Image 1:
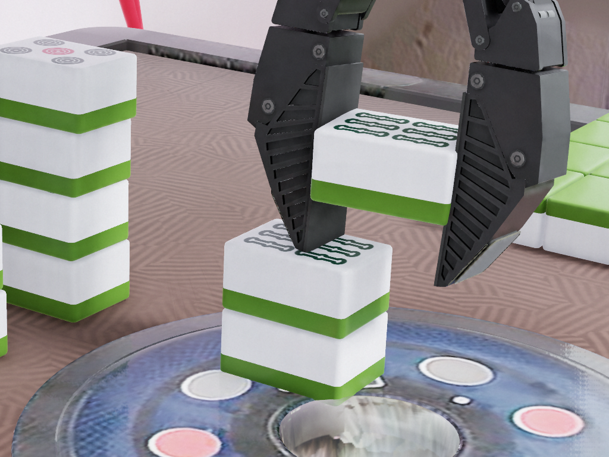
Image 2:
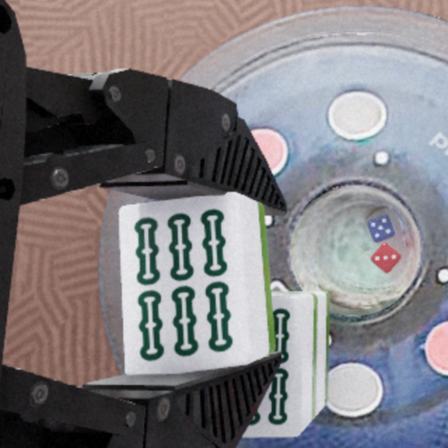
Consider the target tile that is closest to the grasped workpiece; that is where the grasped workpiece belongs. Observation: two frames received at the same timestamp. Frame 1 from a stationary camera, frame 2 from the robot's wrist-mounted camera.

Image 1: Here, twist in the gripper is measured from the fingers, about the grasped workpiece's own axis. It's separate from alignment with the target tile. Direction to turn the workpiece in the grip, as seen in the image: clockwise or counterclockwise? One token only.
clockwise
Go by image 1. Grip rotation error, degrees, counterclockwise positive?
+7°
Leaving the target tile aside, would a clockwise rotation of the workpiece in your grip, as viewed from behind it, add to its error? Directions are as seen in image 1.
No
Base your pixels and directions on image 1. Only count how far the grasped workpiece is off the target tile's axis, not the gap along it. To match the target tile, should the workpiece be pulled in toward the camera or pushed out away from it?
Pushed out
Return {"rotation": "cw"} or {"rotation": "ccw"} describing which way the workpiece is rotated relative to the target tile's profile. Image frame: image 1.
{"rotation": "ccw"}
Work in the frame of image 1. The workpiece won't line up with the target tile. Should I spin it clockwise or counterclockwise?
Spin it 7° clockwise.
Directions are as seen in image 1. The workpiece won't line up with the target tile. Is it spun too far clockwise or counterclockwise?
It's spun 7° too far counterclockwise.
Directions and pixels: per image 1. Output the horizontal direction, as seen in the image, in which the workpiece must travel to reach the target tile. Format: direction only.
left
